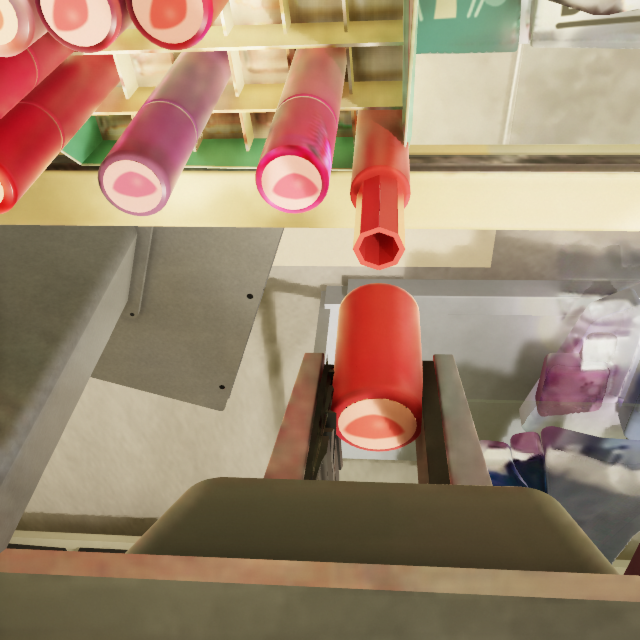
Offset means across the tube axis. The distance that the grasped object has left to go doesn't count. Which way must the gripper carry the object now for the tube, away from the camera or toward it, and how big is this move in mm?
Away from the camera, 3 mm.
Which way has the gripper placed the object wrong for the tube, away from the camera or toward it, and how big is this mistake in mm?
Toward the camera, 3 mm.
